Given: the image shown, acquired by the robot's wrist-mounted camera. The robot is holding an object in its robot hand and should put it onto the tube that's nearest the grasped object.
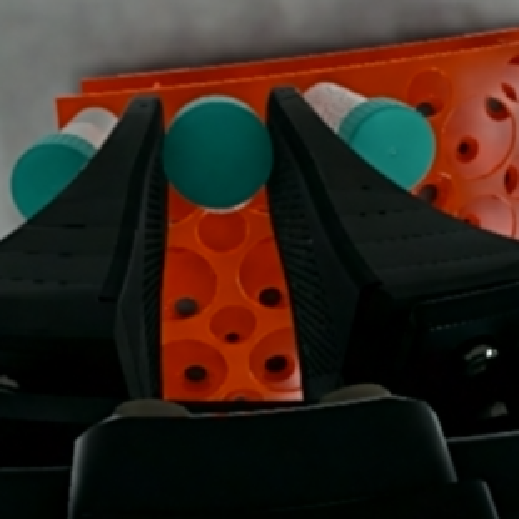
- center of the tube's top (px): (221, 176)
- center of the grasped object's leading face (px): (216, 147)
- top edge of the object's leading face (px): (216, 95)
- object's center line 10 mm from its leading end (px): (218, 156)
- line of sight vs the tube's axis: 16°
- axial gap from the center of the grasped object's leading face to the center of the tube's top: 4.6 mm
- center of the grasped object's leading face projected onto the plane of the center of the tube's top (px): (215, 143)
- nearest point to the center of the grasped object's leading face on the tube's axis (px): (222, 182)
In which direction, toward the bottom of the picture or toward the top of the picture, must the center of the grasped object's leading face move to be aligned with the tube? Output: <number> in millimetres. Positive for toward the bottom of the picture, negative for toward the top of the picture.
7.4
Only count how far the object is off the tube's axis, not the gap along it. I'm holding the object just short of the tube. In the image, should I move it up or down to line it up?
down
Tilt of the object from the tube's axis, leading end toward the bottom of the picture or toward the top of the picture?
down
